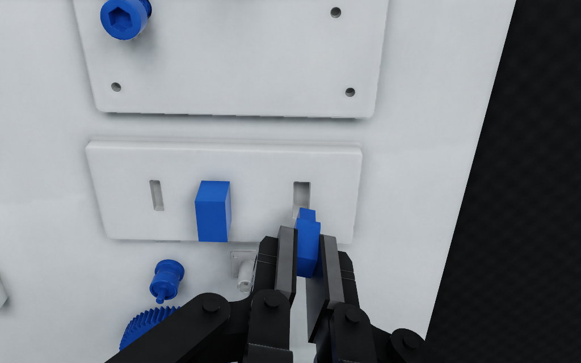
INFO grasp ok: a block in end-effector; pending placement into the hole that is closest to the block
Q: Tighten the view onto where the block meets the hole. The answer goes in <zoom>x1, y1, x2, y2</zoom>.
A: <zoom>260, 120, 420, 280</zoom>
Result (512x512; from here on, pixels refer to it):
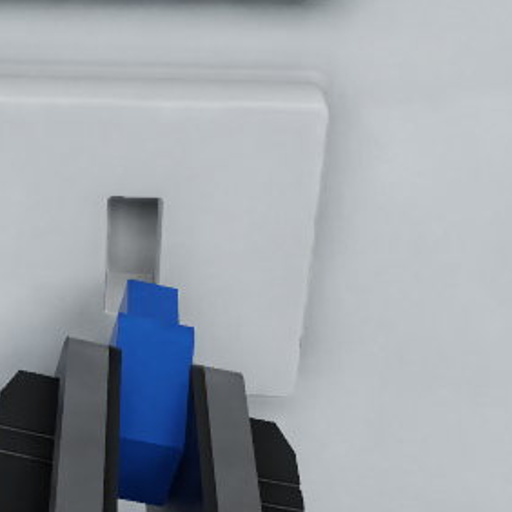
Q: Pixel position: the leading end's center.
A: (136, 337)
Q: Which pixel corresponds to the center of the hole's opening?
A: (133, 257)
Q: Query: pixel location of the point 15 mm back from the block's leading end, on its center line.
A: (136, 412)
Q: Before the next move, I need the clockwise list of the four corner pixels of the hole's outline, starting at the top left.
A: (107, 198), (162, 198), (158, 312), (106, 312)
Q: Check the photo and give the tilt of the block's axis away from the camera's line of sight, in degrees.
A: 38
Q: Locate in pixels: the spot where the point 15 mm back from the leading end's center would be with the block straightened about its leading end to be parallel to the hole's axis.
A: (137, 410)
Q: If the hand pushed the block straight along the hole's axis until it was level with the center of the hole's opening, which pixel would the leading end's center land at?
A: (134, 286)
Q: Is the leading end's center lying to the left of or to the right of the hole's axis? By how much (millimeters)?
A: 0.1 mm right
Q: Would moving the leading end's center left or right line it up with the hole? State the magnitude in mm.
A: 0.1 mm left
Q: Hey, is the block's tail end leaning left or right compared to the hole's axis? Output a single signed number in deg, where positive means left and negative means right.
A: 1
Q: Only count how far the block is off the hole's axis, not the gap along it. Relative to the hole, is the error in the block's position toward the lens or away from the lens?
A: Away from the lens
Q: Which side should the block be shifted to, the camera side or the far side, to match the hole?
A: The camera side, 5.0 mm.
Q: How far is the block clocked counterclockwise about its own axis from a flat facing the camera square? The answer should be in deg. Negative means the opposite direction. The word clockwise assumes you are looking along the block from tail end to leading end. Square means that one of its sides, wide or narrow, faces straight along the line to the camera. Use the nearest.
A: -14
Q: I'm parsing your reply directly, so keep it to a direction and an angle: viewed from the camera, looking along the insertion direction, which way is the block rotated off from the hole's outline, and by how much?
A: clockwise 13°
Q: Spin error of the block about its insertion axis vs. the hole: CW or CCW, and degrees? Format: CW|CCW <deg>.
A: CW 13
